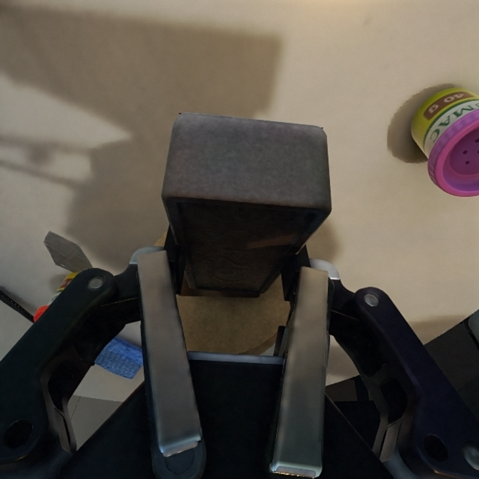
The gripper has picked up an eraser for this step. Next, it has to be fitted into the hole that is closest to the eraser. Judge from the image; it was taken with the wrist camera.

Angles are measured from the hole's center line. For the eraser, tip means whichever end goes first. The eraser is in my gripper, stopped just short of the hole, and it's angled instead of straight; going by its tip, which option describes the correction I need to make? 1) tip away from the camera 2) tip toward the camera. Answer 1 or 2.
2
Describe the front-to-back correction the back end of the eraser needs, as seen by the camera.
Leaning away from the camera
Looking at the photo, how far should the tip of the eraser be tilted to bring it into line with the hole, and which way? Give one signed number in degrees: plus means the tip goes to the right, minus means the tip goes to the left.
6°
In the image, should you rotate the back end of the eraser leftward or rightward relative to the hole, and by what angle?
Leftward, 6°
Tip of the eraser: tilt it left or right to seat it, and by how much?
Right by 6°
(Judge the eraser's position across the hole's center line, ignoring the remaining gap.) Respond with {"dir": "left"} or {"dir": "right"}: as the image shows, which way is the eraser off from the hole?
{"dir": "right"}
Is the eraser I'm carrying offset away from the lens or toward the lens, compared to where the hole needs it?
It's offset toward the lens.
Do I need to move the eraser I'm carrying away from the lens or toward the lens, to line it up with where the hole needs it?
I need to move it away from the lens.
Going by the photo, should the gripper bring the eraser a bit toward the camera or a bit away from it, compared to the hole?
A bit away from the camera, 2.9 mm.
